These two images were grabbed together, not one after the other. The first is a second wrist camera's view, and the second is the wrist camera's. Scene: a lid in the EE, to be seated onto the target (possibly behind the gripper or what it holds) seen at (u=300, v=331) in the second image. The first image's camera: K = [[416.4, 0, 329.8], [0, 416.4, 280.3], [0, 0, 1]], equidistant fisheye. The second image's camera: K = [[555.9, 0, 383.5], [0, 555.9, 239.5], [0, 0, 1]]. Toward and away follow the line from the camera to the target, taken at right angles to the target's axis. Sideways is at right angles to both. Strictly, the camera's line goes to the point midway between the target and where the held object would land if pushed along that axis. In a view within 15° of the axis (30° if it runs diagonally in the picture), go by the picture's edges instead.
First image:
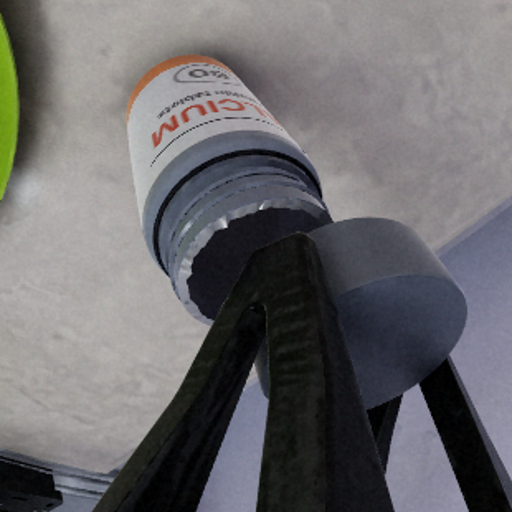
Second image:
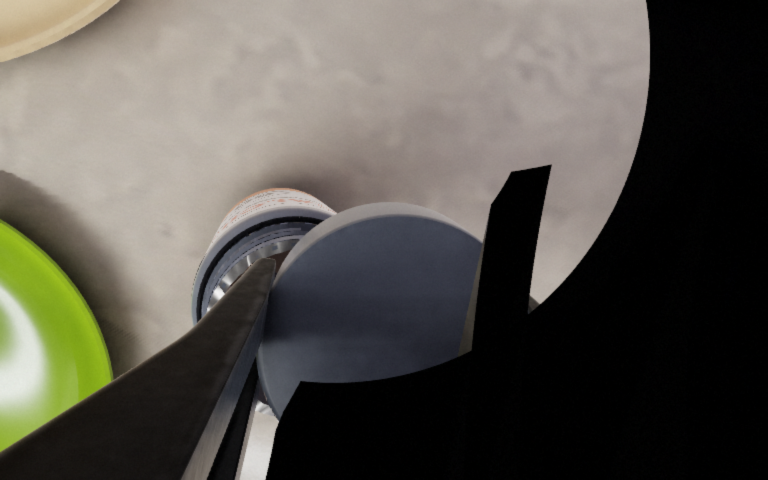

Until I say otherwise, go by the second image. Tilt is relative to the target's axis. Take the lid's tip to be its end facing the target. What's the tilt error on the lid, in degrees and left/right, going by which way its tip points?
8° right
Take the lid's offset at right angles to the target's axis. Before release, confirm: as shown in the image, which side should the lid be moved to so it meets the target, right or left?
Left
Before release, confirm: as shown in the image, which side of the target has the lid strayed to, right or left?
Right
